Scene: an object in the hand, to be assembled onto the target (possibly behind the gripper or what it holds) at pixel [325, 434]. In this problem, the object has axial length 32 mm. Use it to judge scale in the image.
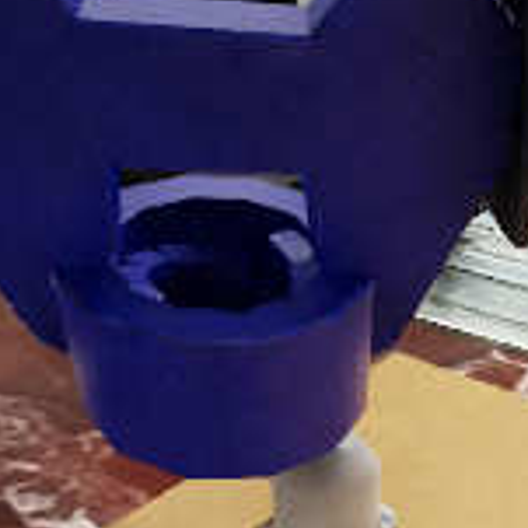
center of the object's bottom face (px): (230, 390)
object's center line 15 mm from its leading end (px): (214, 213)
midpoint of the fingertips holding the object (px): (209, 136)
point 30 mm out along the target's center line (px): (319, 24)
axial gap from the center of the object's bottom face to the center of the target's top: 3.9 mm
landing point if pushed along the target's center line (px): (233, 434)

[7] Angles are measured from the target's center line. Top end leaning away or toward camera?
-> toward

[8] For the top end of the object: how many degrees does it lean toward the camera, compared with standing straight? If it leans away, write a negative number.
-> +11°
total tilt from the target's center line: 11 degrees
